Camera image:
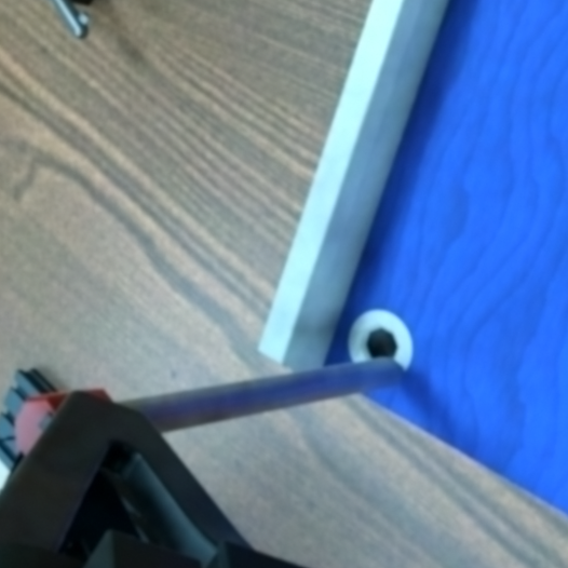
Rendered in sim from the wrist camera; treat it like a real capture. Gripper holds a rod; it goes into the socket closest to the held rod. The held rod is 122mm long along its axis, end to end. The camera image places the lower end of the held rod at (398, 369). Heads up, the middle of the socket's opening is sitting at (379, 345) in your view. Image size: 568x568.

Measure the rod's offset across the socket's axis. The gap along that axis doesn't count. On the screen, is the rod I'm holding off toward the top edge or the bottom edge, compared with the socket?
bottom
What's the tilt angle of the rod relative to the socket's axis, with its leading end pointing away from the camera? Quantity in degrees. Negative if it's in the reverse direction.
1
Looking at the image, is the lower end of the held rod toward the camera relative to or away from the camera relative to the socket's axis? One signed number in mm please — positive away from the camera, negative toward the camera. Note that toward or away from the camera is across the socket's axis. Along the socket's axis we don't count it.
-5.0
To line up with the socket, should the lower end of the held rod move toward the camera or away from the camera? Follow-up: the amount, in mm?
away, 5.0 mm
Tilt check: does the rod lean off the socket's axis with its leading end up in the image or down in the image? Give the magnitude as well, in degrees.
up, 1°
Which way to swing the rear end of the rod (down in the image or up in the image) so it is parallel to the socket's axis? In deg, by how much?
up, 1°
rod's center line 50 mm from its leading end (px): (283, 391)
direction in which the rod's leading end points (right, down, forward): [0.71, 0.05, 0.70]
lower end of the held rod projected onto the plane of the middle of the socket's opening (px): (401, 369)
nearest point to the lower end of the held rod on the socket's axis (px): (376, 346)
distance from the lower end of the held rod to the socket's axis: 8.1 mm
